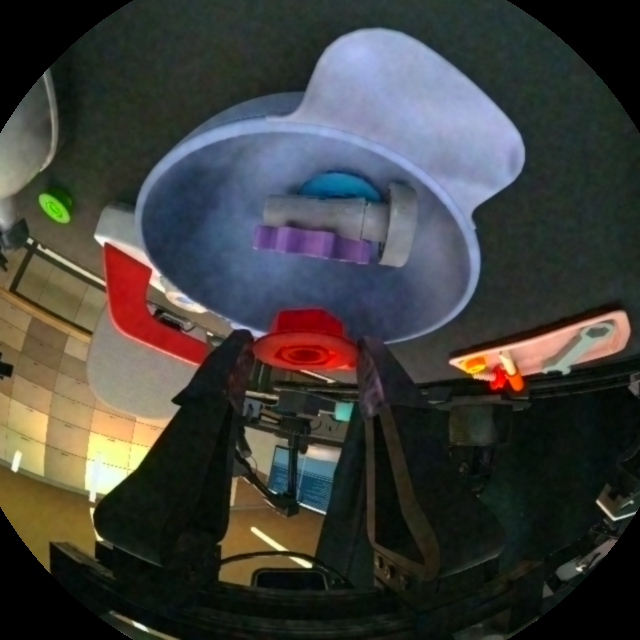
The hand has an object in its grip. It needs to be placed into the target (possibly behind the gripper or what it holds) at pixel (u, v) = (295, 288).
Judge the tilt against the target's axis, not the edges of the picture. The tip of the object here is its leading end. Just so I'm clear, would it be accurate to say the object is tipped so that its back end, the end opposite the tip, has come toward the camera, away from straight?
Yes
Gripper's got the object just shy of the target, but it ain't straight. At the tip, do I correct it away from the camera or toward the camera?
Toward
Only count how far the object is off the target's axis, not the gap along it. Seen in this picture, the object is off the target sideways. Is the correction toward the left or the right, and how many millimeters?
Toward the left, 6.7 mm
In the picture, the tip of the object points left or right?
left
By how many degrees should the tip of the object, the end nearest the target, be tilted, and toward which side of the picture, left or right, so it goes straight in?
7.8° to the right
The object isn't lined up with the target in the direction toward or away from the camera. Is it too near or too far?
Too far
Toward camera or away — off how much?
9.2 mm away from the camera.
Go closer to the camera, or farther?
Closer.
